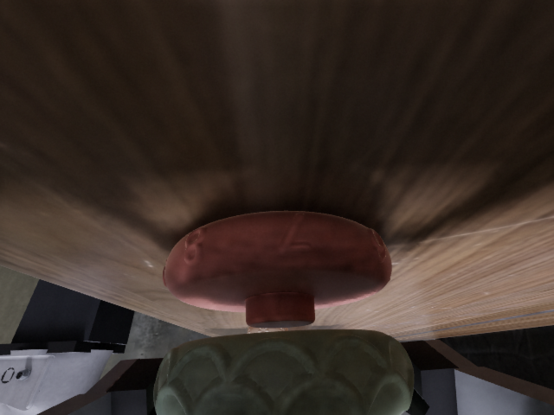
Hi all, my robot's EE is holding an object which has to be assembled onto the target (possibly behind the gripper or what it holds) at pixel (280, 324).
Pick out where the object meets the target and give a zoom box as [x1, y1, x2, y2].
[120, 85, 450, 415]
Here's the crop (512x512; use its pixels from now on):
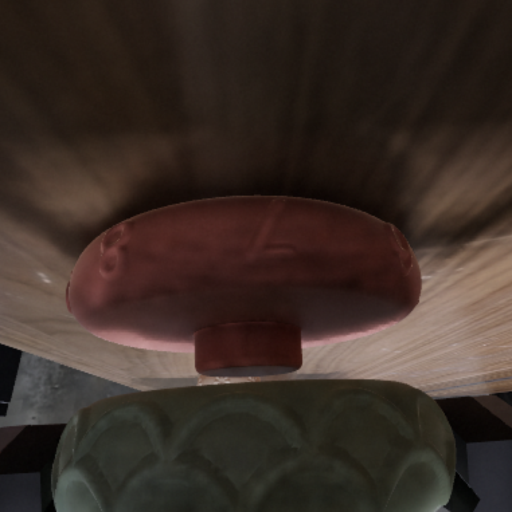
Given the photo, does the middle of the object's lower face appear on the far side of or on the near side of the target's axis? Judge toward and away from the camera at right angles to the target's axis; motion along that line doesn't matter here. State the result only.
near side
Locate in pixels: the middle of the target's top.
(249, 372)
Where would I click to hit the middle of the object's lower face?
(251, 395)
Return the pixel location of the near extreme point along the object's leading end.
(251, 378)
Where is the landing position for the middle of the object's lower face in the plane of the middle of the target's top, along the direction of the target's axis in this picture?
(250, 363)
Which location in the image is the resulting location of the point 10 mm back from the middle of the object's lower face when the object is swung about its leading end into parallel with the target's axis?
(254, 457)
